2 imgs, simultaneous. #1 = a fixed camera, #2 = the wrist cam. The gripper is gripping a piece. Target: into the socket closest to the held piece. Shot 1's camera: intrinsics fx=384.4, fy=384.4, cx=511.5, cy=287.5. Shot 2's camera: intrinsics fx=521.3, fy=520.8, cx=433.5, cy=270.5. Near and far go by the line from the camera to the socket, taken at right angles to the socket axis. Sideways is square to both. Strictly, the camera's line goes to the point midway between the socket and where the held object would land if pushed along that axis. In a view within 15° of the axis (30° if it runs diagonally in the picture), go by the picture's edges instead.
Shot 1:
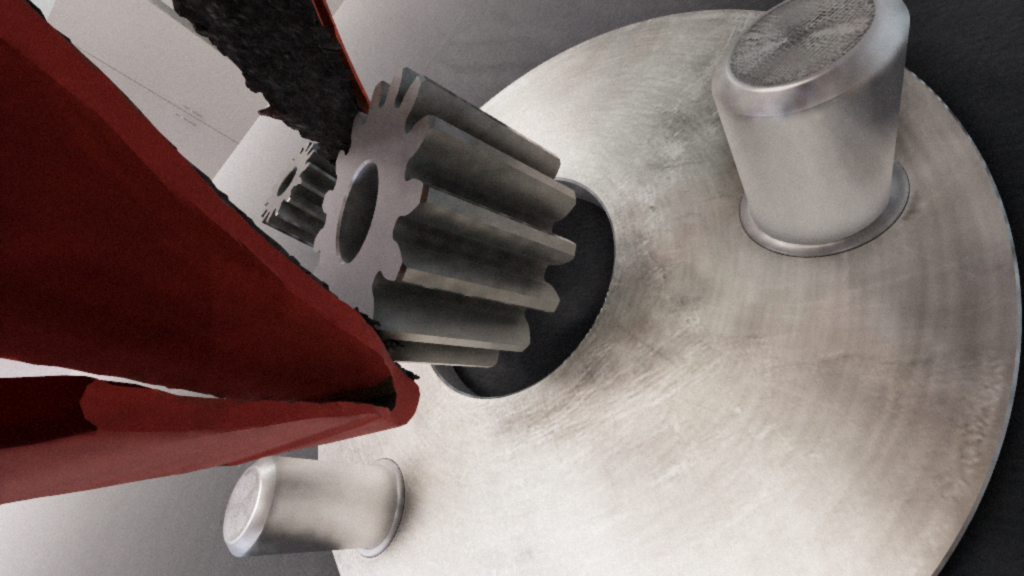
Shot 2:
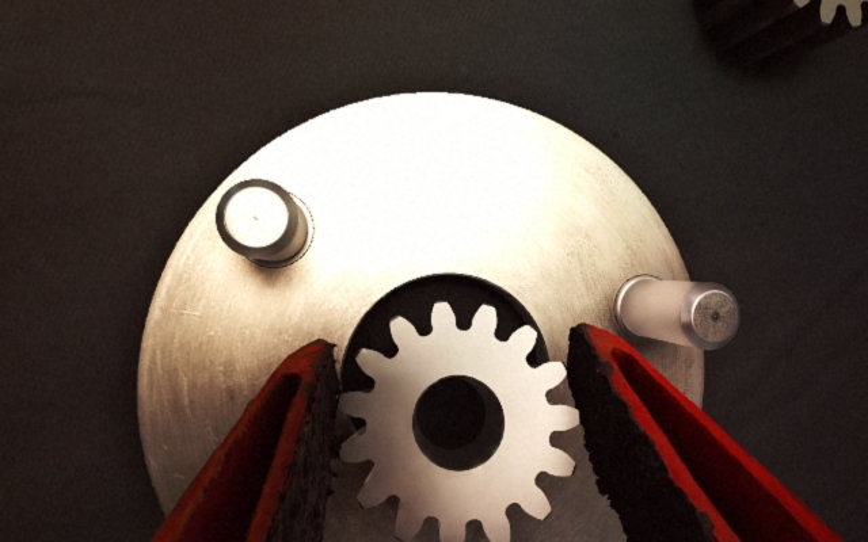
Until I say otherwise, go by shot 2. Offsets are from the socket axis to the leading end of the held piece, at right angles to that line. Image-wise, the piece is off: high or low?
Low

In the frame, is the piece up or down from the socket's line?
It's down from the line in the frame.

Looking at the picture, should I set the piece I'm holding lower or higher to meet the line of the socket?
higher

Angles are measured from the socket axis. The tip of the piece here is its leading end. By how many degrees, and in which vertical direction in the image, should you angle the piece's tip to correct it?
12° up

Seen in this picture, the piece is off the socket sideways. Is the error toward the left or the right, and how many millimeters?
Toward the left, 1.8 mm

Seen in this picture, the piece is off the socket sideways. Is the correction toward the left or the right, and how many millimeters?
Toward the right, 1.8 mm

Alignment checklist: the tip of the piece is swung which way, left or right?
right

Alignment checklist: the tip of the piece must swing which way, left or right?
left
